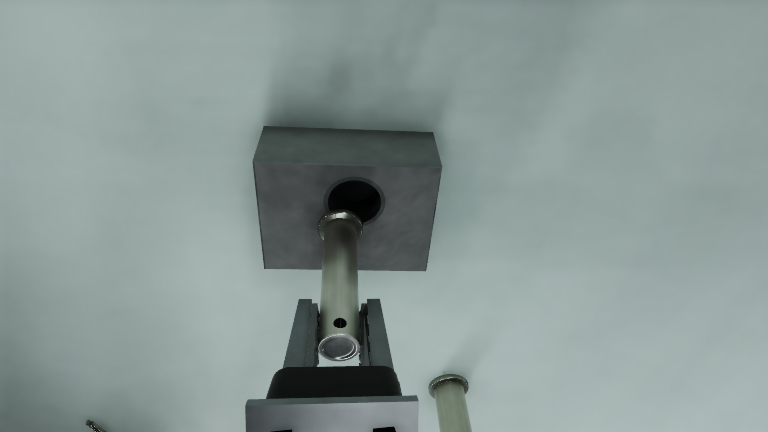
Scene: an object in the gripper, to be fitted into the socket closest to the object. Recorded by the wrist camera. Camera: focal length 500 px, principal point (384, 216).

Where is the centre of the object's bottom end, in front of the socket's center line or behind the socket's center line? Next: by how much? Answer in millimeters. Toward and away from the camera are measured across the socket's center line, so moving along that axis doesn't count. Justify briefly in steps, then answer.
Leading end at (340, 226), socket at (354, 202)
Gap along the axis ≈ 0.2 mm
Pushed straight in, it lands at (340, 226)
Its miss has a component of 23.7 px away from the viewer
Scale that way ≈ 1.94 px/mm
Offset = 23.7 / 1.94 = 12.2 mm
=> 12.2 mm behind
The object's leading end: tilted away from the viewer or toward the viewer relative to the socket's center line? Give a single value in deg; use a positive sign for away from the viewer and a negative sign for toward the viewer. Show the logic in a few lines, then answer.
Leading end at (340, 226)
50 mm back along its center line: (339, 316)
If it were straight, that would be at (336, 317)
The difference has a component of 0.7 px toward the viewer
At about 2.0 px/mm, that's 0.7 / 2.0 = 0.4 mm
Its rear end leans asin(0.4 / 50) = 0° that way
=> 0
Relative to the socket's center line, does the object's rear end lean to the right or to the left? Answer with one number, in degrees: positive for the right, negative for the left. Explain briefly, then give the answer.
Leading end at (340, 226)
50 mm back along its center line: (339, 316)
If it were straight, that would be at (336, 317)
The difference has a component of 2.9 px to the right
At about 2.96 px/mm, that's 2.9 / 2.96 = 1.0 mm
Its rear end leans asin(1.0 / 50) = 1° that way, so its leading end points to the left
=> 1
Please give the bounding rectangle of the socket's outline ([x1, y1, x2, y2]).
[327, 180, 381, 223]
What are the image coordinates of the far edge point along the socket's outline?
(353, 223)
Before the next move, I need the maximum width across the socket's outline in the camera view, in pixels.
53
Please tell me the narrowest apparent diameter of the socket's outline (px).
43
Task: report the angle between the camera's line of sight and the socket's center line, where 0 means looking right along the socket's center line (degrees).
35
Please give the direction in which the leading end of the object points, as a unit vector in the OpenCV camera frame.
[-0.07, -0.60, 0.80]
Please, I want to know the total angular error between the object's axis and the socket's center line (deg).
1
